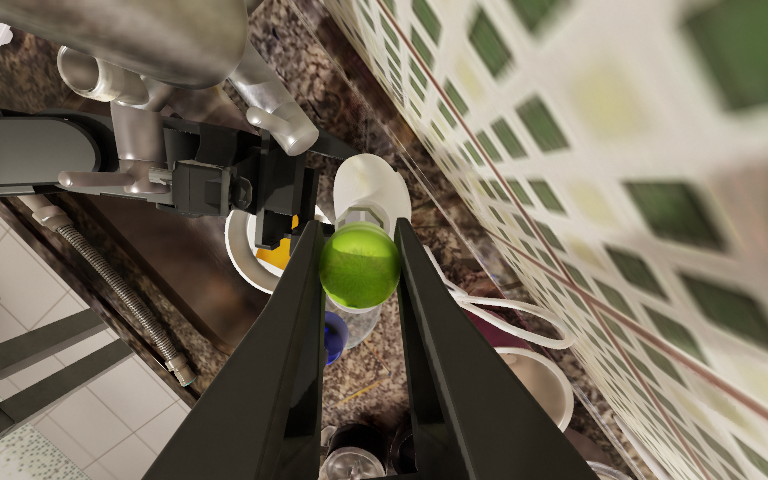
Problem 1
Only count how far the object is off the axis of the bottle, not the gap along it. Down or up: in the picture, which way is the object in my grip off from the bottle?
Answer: down
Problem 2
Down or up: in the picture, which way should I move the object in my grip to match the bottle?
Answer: up
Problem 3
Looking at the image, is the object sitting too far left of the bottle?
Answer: No
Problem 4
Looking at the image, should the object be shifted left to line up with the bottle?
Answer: Yes
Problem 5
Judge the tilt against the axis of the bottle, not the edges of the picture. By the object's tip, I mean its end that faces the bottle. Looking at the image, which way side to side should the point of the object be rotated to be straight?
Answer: Right
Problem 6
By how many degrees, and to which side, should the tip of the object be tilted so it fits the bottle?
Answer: 10° to the right
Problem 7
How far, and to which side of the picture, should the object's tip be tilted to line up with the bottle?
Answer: 10° to the right
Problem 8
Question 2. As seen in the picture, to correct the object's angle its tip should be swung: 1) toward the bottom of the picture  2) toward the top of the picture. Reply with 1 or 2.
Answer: 2
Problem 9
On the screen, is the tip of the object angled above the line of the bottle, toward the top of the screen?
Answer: No
